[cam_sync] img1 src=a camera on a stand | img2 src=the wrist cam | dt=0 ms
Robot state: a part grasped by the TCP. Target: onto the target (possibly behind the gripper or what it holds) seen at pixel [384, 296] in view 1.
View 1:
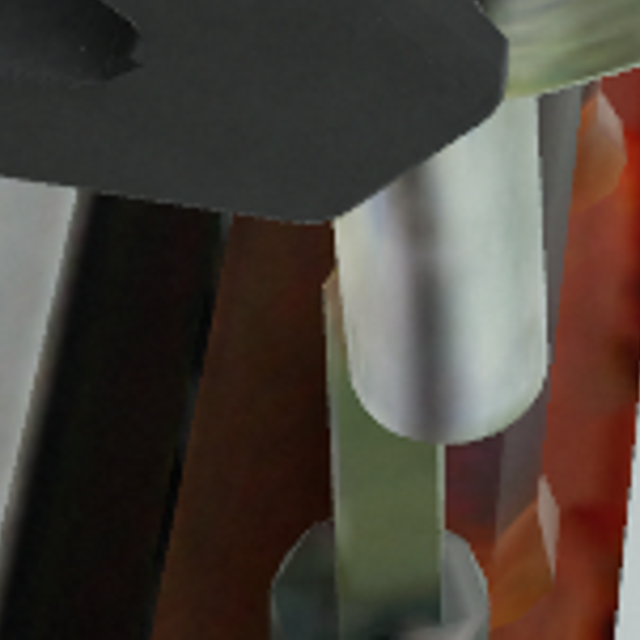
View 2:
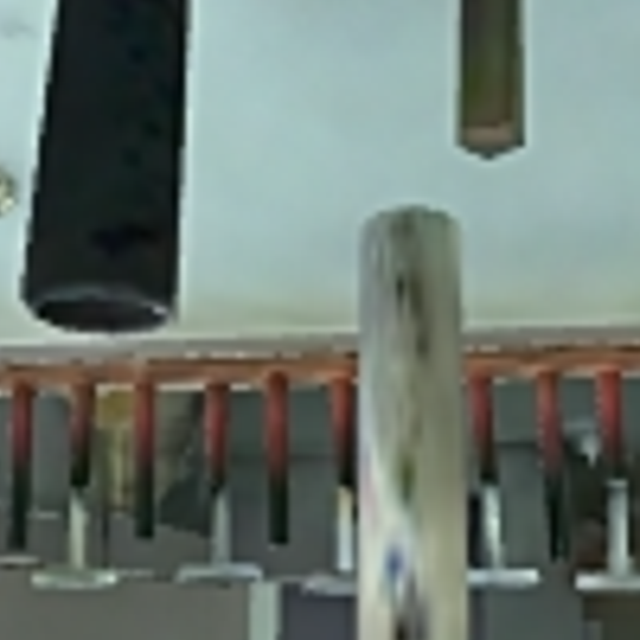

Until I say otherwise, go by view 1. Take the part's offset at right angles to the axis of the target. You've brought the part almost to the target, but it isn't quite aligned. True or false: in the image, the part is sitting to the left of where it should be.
False
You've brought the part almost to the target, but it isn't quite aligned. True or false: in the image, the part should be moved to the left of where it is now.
True
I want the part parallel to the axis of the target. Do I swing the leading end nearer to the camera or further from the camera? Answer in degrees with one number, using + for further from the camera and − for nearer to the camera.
0
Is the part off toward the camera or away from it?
toward
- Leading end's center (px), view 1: (448, 359)
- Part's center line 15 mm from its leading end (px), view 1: (437, 218)
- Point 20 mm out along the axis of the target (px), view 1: (394, 111)
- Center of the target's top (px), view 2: (491, 145)
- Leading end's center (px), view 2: (411, 231)
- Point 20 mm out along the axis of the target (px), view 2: (496, 306)
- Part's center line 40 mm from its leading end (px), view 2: (412, 555)
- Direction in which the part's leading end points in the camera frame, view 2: [0.01, -0.96, 0.27]
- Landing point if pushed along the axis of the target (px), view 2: (410, 168)
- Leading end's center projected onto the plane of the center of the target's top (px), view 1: (443, 432)
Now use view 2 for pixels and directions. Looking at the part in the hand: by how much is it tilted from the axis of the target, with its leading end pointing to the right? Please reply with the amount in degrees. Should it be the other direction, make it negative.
0
